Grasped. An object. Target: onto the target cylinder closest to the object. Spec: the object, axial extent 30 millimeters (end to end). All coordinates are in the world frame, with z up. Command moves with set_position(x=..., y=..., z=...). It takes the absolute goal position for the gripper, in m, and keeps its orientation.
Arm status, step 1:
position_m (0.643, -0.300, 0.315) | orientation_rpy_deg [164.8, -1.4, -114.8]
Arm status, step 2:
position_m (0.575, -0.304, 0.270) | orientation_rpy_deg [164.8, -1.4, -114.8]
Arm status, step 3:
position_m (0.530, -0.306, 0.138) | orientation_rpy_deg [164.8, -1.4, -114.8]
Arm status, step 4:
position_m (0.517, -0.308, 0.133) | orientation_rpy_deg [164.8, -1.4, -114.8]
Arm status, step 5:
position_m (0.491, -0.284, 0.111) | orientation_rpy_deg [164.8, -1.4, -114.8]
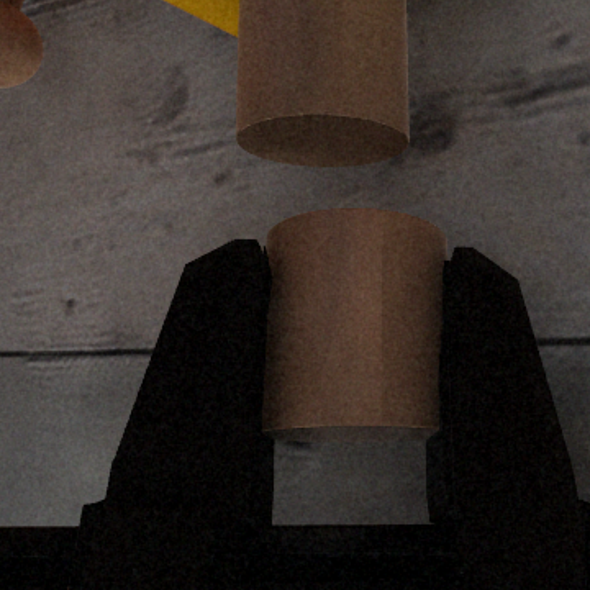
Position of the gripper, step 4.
(0.517, -0.308, 0.133)

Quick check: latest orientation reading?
[164.8, -1.4, -114.8]

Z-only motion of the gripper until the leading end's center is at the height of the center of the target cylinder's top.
set_position(x=0.491, y=-0.284, z=0.094)

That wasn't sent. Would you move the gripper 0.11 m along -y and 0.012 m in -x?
set_position(x=0.479, y=-0.394, z=0.111)
